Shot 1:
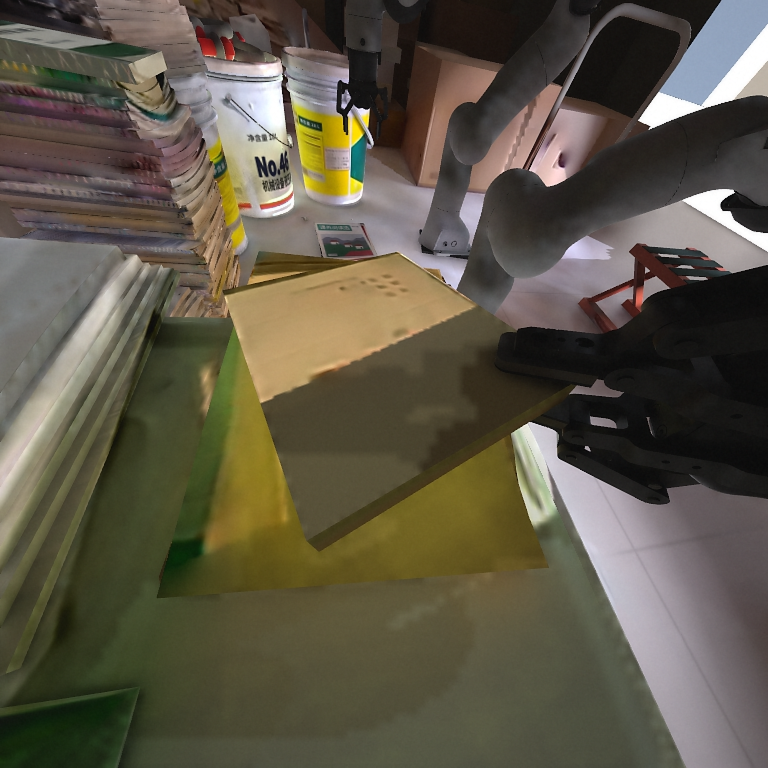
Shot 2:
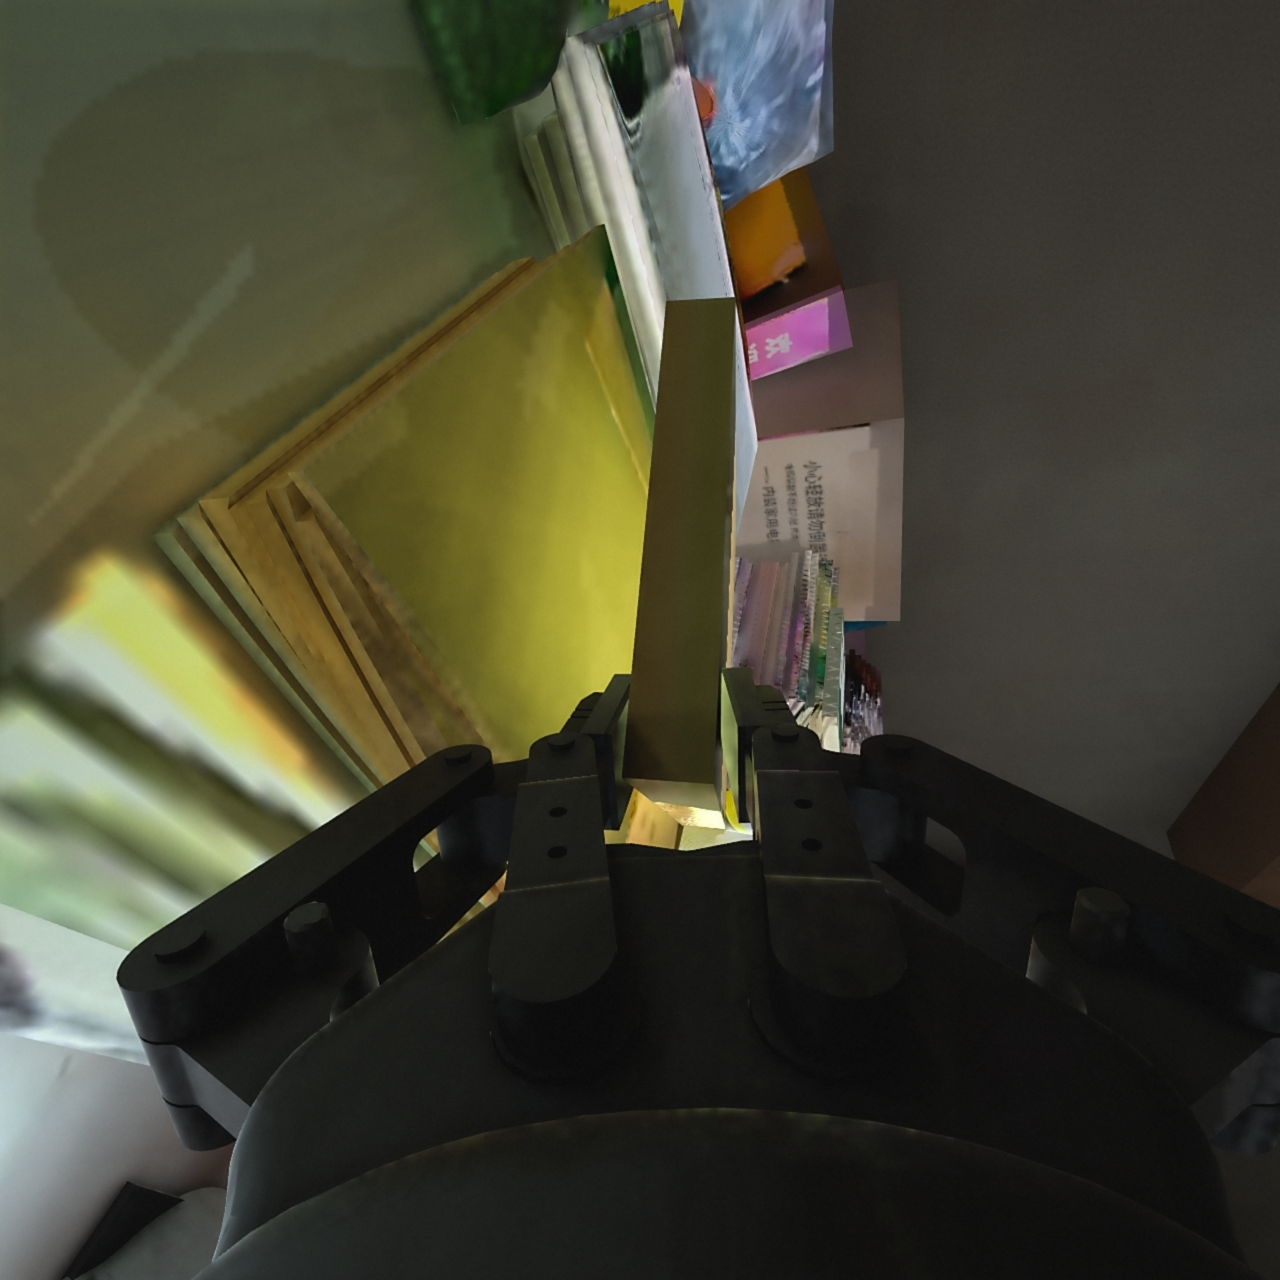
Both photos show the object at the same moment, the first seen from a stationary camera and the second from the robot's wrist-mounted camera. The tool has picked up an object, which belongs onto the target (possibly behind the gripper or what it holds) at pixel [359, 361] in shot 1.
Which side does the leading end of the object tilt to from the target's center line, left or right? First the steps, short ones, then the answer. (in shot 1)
Leading end at (373, 351)
10 mm back along its center line: (373, 338)
If it were straight, that would be at (375, 340)
The difference has a component of 2.4 px left
At about 1.75 px/mm, that's 2.4 / 1.75 = 1.4 mm
Its back end leans asin(1.4 / 10) = 8° that way, so its leading end points right
Final answer: Right
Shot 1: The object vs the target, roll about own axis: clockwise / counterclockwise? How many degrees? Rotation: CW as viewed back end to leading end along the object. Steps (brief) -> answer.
Across its leading end, its midline runs from (259, 393) to (458, 320)
Matched to the target, that would run from (260, 357) to (480, 345)
So it's rolled about 25° counterclockwise
Final answer: Counterclockwise, 25°
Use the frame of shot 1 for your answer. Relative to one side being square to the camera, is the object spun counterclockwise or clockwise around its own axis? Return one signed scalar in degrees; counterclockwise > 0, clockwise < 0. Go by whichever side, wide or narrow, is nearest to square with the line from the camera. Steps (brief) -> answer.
Across its leading end, its midline runs from (259, 393) to (458, 320)
Square to the camera, that would run from (261, 354) to (482, 348)
So it's rolled about 27° counterclockwise
Final answer: 27
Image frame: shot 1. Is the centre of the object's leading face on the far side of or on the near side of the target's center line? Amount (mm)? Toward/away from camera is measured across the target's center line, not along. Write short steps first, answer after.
Shot 1: leading end at (373, 351), target at (359, 361)
Shot 2: leading end at (676, 623), target at (632, 627)
Let g be the gap along the axis, d the offset away from shot 1's camera, and s the offset to the right in shot 1
s ≈ 8.1 mm
In shot 1 it looks 6.8 mm out along the axis: 0.62 g + 0.79 d - 0.03 s = 6.8
In shot 2 it looks 16.0 mm out along the axis: 0.93 g + 0.22 d - 0.29 s = 16.0
Solving: g = 21.6 mm, d = -8.1 mm
Final answer: Near side, 8.1 mm
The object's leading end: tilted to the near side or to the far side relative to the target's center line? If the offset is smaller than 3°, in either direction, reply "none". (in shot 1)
Near side
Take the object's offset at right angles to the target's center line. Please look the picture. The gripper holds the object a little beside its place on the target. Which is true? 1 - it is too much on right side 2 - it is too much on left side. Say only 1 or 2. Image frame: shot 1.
1
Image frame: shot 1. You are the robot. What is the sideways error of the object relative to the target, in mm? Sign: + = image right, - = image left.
+8.1 mm
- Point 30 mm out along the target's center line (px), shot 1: (362, 330)
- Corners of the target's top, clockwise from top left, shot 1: (258, 251), (443, 266), (548, 565), (133, 617)
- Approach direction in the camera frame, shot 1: [-0.14, 0.54, 0.83]
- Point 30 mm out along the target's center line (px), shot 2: (707, 627)
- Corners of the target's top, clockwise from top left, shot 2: (304, 475), (605, 203), (720, 668), (654, 971)
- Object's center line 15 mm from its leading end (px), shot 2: (718, 624)
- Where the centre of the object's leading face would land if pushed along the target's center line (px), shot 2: (621, 623)
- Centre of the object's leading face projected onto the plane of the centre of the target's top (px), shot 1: (370, 372)
